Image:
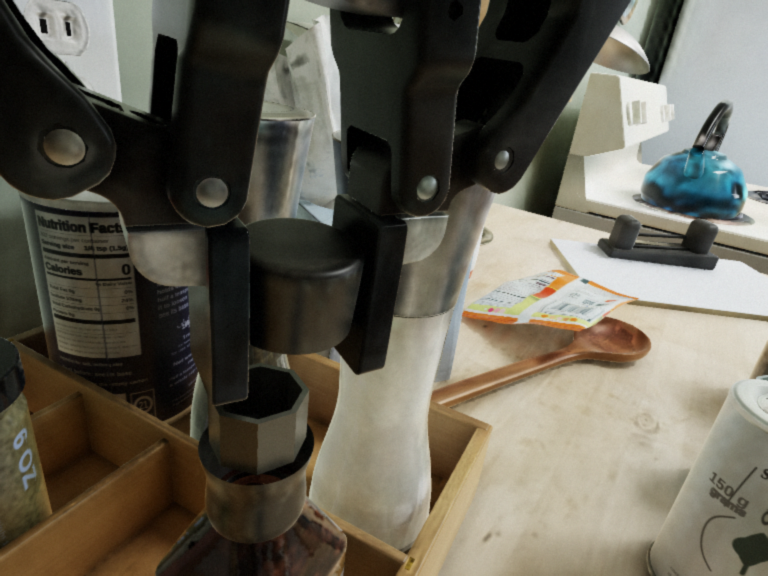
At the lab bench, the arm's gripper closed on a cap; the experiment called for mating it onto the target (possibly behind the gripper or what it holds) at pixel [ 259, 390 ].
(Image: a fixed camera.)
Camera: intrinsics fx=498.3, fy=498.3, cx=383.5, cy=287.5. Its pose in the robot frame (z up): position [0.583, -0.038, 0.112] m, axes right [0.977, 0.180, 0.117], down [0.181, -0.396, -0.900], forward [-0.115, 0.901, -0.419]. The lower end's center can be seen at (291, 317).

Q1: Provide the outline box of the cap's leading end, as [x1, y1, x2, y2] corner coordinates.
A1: [228, 286, 350, 354]
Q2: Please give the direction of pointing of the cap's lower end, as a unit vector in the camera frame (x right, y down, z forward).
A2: [-0.17, 0.86, 0.48]
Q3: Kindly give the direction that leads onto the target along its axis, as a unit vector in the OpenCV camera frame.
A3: [-0.12, 0.90, 0.42]
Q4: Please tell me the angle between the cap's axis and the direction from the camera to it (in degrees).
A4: 56 deg
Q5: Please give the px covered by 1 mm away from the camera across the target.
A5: 2.7
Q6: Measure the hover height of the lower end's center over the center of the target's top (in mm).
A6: 16.6 mm
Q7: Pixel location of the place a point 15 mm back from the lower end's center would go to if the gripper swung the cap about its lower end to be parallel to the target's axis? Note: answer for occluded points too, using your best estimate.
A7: (294, 254)
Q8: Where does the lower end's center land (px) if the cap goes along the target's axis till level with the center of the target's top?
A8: (288, 379)
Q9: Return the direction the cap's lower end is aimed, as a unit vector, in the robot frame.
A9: [-0.07, 0.06, -1.00]
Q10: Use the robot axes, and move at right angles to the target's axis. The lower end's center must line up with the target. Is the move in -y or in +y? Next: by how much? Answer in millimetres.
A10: -y, 6.3 mm
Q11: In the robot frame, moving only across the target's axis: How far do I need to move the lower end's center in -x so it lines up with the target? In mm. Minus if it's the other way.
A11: 4.6
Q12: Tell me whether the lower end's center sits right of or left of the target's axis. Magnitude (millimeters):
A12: Right, 6.5 mm
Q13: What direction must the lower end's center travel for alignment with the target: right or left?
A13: Left
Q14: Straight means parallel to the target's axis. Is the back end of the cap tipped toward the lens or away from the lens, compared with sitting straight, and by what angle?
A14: Toward the lens, 5°
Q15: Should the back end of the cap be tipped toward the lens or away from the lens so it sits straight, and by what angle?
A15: Away from the lens, 5°
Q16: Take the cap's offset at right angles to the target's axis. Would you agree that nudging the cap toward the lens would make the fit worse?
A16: No
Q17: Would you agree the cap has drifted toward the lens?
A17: No
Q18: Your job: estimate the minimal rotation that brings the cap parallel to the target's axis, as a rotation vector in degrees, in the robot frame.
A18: [-4, -4, 0]
